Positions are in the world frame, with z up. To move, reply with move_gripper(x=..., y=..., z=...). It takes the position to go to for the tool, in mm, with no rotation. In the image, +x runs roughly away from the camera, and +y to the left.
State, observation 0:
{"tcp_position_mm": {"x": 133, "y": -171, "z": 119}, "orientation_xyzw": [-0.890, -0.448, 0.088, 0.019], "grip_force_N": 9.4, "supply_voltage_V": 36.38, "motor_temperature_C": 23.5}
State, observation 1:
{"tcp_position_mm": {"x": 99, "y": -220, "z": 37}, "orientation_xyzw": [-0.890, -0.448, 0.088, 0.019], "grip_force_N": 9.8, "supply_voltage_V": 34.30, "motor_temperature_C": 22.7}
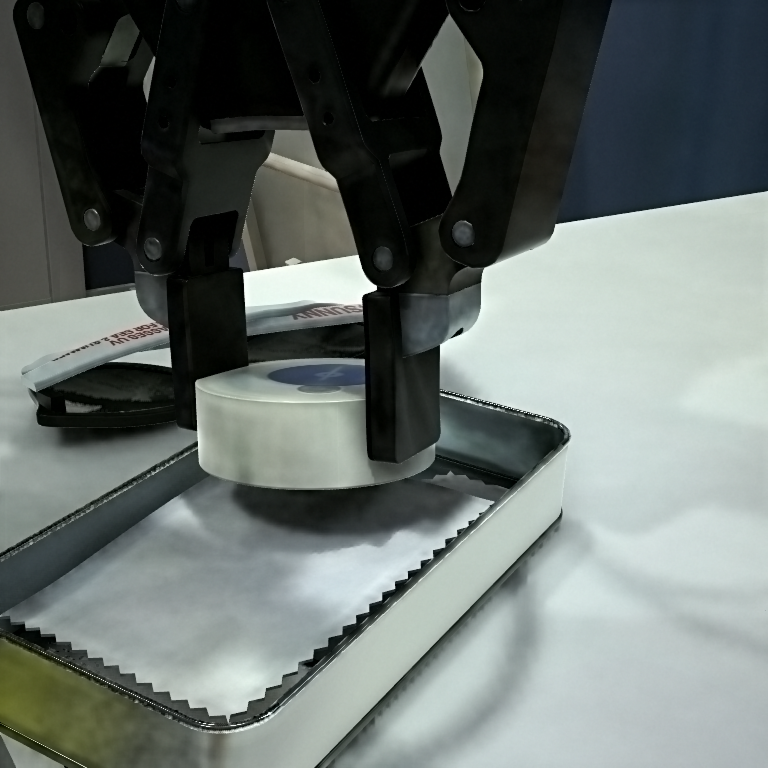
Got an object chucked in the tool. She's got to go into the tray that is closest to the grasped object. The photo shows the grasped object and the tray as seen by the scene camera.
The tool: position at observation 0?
{"x": 133, "y": -171, "z": 119}
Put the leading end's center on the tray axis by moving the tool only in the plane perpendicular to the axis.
move_gripper(x=91, y=-216, z=37)
